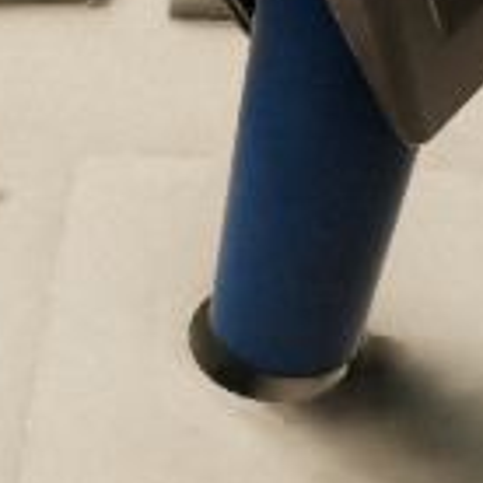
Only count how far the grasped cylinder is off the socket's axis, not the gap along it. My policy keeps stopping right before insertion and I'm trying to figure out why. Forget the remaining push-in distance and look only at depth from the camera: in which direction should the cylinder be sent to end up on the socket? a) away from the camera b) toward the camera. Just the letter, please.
a
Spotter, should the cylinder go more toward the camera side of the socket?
No
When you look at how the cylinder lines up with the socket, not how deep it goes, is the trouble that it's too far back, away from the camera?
No
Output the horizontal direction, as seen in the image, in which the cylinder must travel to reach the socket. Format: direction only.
left
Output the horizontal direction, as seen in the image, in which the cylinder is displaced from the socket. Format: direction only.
right
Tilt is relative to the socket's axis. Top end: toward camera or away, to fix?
toward
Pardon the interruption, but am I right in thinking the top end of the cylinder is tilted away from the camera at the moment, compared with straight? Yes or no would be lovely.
Yes
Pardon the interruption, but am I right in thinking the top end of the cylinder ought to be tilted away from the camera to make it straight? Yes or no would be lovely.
No
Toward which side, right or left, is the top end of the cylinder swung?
right
